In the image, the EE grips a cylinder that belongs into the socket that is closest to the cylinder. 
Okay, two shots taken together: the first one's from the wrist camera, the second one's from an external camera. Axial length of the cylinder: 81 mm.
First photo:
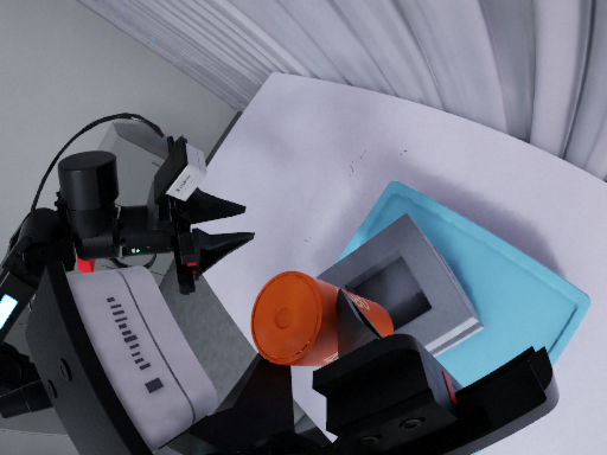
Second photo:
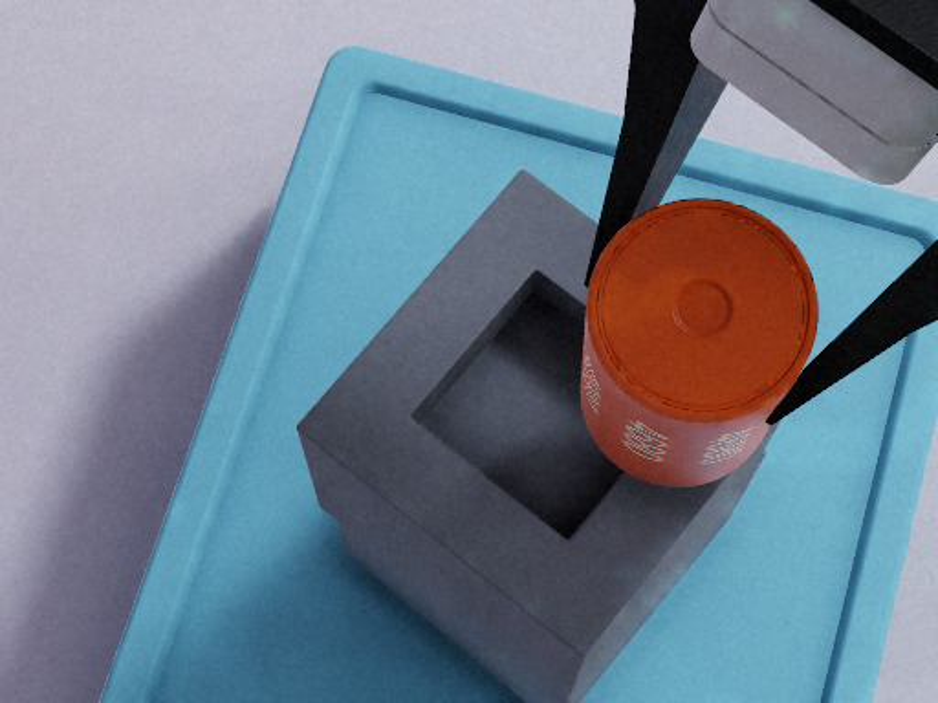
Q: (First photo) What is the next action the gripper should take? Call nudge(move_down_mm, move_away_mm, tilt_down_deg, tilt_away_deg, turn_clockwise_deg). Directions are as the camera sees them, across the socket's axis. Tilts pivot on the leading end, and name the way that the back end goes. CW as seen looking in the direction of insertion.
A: nudge(-28.7, -7.1, 4, -4, 0)
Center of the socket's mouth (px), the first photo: (385,296)
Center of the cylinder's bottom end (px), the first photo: (362,334)
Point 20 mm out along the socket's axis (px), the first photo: (375,292)
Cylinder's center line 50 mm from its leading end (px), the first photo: (320,325)
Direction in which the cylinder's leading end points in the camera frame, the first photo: [0.62, 0.37, 0.69]
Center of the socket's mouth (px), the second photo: (551,401)
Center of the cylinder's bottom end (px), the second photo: (676,392)
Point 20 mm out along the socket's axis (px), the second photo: (555,376)
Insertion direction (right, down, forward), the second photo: [0.00, 0.32, 0.95]
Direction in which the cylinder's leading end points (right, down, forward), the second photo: [0.04, 0.23, 0.97]
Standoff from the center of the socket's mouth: 10.9 mm
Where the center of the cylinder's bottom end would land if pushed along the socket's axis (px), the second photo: (671,406)
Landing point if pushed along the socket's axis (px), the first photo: (368,334)
